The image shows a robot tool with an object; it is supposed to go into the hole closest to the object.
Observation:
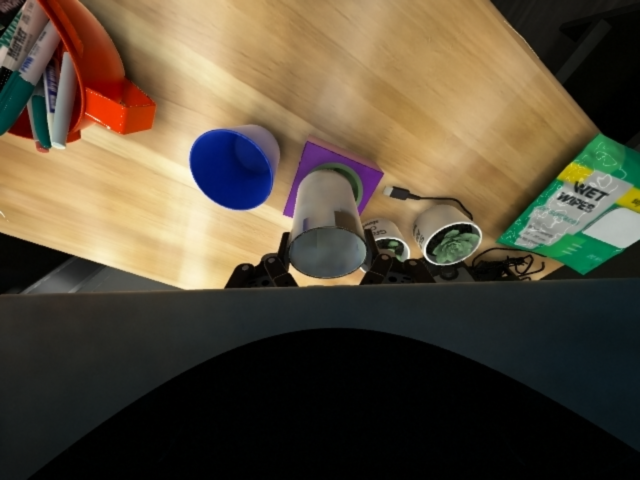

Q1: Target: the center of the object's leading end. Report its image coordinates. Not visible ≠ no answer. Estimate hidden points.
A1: (324,193)

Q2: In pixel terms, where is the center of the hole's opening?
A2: (331,194)

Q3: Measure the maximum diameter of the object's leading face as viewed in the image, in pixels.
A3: 52 px

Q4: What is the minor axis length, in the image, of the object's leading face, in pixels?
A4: 45 px

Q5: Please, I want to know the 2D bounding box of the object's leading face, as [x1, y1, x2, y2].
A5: [298, 168, 350, 214]

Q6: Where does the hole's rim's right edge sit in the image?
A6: (358,191)

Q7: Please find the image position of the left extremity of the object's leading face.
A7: (299,195)

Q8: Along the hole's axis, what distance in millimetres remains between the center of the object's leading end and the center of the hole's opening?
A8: Hard to tell from this far: roughly 0 to 26 mm. A closer look would help.

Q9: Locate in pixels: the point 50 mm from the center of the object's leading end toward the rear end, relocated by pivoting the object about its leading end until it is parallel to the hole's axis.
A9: (325,213)

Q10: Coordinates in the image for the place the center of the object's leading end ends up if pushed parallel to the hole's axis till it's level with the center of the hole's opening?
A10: (324,190)

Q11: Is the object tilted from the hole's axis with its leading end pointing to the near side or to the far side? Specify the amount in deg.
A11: near side, 9.7°

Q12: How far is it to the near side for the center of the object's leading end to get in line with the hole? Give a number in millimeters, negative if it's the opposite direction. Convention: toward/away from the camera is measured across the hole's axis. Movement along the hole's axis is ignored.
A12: -6.6

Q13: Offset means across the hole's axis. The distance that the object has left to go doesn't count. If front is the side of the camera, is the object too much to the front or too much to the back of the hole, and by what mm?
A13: Too much to the front, 6.6 mm.

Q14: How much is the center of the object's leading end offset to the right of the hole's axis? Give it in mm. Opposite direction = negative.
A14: -8.6

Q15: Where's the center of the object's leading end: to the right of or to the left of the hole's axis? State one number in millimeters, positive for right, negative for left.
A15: -8.6
